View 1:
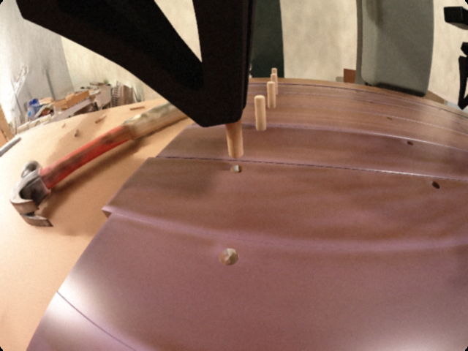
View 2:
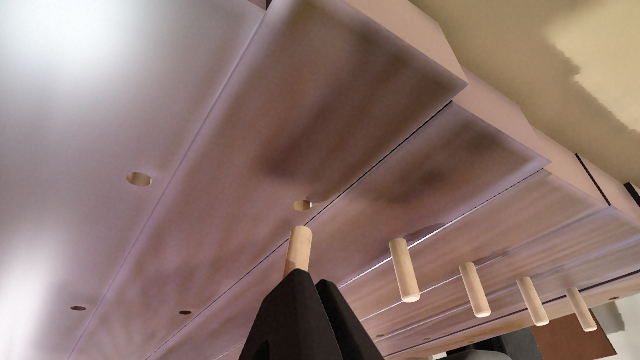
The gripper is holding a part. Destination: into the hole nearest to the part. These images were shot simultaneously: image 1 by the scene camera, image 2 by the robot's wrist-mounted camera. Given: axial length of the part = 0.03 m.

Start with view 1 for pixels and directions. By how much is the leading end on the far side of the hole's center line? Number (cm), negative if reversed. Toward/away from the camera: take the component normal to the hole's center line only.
0.0
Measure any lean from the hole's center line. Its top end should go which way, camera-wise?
Away from the camera.
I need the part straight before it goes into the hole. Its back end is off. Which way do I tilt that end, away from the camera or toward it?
Away from the camera.
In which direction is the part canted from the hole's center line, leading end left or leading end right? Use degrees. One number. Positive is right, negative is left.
-1
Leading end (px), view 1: [236, 154]
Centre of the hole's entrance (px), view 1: [236, 169]
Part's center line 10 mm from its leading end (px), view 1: [234, 133]
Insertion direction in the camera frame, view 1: [0.10, 0.79, 0.60]
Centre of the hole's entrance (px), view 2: [302, 205]
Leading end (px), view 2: [301, 230]
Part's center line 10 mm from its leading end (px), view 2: [296, 265]
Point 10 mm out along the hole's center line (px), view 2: [304, 238]
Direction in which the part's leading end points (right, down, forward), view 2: [0.10, -0.77, 0.63]
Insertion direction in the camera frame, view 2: [-0.09, -0.80, 0.60]
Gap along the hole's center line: 0.7 cm
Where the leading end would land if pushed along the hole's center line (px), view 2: [300, 206]
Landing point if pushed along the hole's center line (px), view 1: [237, 169]
